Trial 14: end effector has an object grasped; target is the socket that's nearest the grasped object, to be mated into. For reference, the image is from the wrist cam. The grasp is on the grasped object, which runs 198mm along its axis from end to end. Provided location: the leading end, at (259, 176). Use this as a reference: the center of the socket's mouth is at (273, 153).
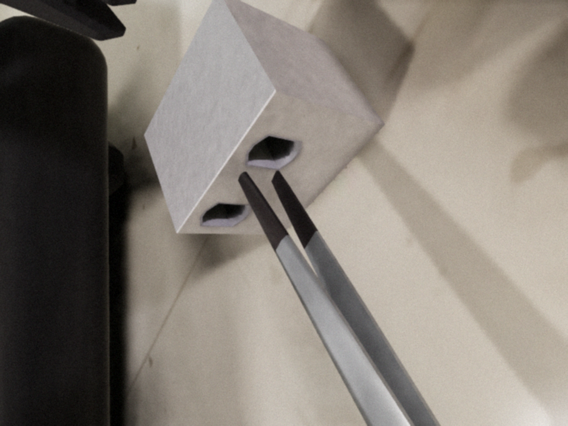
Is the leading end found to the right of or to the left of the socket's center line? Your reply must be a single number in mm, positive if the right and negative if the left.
-8.2
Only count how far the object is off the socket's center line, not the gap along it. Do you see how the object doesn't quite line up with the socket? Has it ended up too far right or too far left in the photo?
It's ended up too far left.
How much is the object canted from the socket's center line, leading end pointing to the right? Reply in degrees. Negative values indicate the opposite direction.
-3
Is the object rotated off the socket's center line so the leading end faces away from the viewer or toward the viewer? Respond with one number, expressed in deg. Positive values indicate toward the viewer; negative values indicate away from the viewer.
-4
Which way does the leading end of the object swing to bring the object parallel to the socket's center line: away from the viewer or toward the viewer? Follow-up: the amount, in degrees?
4° toward
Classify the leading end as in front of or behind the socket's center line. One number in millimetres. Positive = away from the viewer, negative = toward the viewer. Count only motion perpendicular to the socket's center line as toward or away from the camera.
3.0
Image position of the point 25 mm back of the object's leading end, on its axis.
(290, 230)
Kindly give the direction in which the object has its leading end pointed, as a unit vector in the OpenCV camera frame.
[-0.43, -0.73, 0.53]
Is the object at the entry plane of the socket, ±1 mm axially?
no
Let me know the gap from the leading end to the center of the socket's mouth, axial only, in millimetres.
3.9
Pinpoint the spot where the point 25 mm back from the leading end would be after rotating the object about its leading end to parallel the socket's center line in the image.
(287, 234)
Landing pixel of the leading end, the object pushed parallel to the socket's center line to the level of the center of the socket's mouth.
(255, 168)
